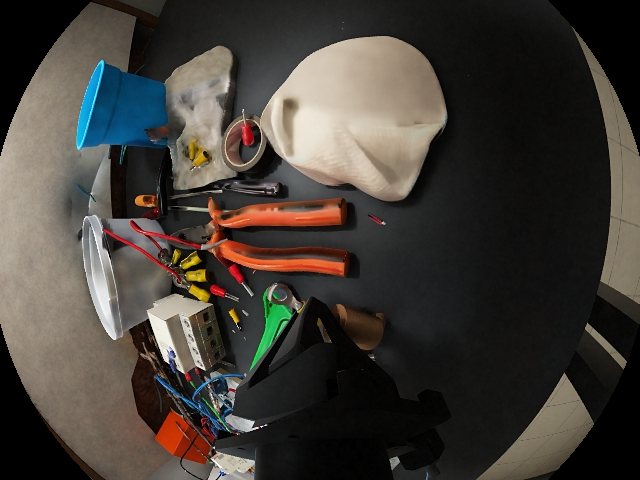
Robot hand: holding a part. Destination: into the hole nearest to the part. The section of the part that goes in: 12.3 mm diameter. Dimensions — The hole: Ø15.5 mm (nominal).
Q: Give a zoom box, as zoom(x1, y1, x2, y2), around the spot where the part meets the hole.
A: zoom(260, 260, 360, 360)
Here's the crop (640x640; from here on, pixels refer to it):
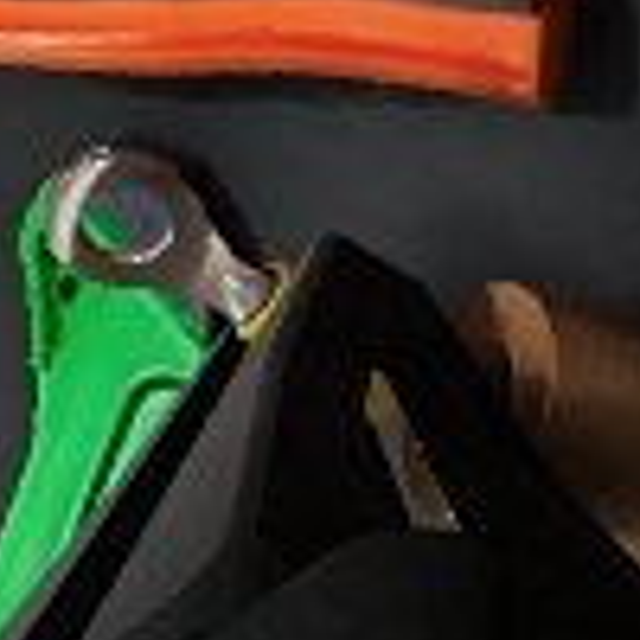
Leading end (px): (393, 372)
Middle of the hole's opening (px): (472, 400)
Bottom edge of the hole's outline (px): (451, 464)
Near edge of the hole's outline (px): (508, 411)
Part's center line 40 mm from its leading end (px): (94, 203)
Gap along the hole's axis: 9.4 mm
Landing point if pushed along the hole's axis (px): (461, 393)
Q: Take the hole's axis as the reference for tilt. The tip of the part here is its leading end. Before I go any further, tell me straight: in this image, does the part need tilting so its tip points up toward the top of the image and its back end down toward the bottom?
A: Yes
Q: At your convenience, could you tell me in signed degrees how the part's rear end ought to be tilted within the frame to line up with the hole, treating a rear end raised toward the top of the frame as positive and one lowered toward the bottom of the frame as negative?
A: -9°
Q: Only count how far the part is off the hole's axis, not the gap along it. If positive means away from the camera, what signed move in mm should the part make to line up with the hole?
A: -2.7 mm
